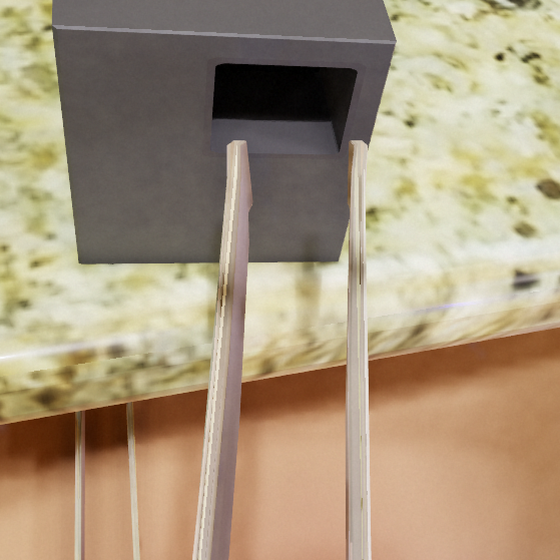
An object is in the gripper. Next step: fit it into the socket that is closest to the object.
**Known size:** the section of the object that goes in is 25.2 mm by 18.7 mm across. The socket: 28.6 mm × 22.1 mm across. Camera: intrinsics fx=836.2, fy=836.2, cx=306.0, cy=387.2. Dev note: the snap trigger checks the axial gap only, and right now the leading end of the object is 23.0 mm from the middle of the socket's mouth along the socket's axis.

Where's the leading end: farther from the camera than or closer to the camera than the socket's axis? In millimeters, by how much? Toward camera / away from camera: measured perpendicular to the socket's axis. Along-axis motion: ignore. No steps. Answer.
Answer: closer, 4.1 mm
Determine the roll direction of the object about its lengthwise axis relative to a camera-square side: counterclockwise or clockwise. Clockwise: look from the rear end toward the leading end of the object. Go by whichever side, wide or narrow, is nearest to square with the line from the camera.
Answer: counterclockwise
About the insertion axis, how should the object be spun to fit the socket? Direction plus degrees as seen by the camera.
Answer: CW 10°
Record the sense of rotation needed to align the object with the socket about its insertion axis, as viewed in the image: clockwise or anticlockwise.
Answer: clockwise
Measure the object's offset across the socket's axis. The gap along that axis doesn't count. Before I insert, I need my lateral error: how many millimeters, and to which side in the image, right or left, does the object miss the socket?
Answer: 1.0 mm, right
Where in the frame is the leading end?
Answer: [298, 173]
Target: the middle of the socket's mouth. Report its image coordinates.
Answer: [281, 112]
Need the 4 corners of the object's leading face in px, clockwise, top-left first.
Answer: [228, 136], [366, 136], [362, 206], [237, 206]
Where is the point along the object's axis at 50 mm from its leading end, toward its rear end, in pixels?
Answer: [290, 401]
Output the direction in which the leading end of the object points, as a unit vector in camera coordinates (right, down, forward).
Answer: [0.02, -0.85, 0.52]
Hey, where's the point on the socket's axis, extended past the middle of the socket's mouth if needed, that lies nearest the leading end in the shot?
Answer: [296, 190]
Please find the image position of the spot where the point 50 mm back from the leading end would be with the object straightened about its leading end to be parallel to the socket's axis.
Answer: [343, 394]
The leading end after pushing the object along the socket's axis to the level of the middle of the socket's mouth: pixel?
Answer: [283, 95]
